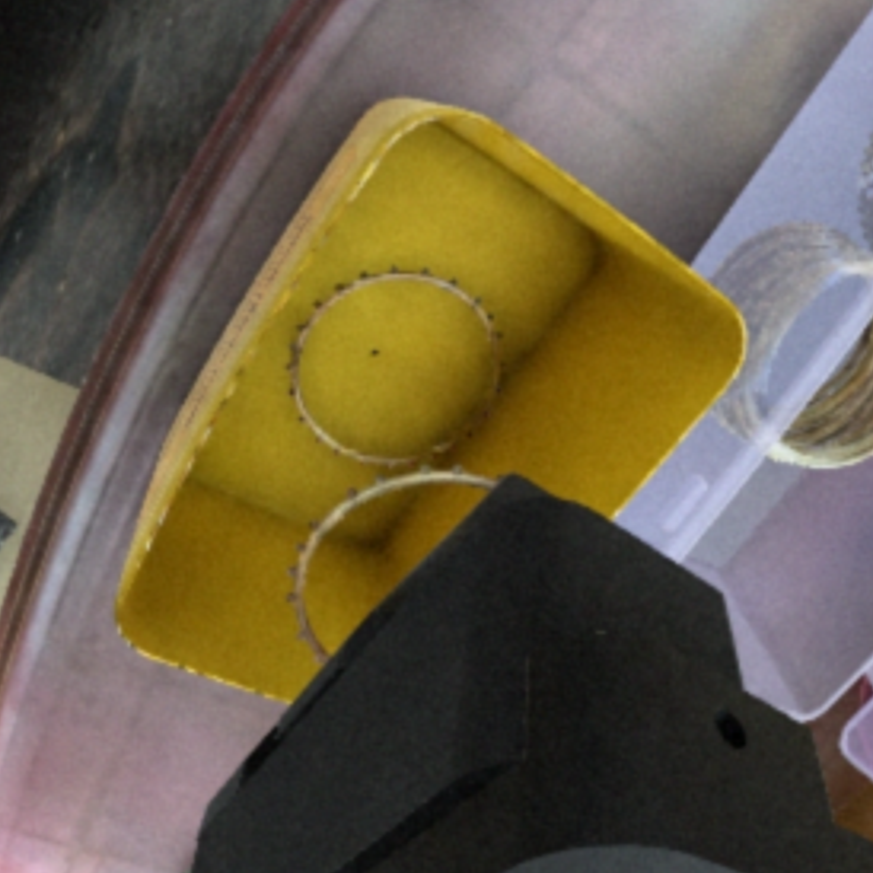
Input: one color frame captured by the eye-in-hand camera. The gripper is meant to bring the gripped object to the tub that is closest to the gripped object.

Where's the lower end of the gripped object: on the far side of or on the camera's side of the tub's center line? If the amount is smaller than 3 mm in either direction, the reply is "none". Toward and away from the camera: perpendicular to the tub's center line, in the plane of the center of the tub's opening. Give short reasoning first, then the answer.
Leading end at (436, 594), tub at (416, 486)
Gap along the axis ≈ 11.2 mm
Pushed straight in, it lands at (426, 559)
Its miss has a component of 73.4 px away from the camera
Scale that way ≈ 4.07 px/mm
Offset = 73.4 / 4.07 = 18.0 mm
=> far side
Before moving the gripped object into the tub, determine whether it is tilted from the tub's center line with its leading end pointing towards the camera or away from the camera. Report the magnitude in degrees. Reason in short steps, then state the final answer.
Leading end at (436, 594)
10 mm back along its center line: (439, 627)
If it were straight, that would be at (445, 629)
The difference has a component of 3.7 px towards the camera
At about 3.9 px/mm, that's 3.7 / 3.9 = 0.9 mm
Its rear end leans asin(0.9 / 10) = 5° that way, so its leading end points away from the camera
=> away, 5°
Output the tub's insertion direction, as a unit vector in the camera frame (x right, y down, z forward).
[-0.25, -0.60, 0.76]
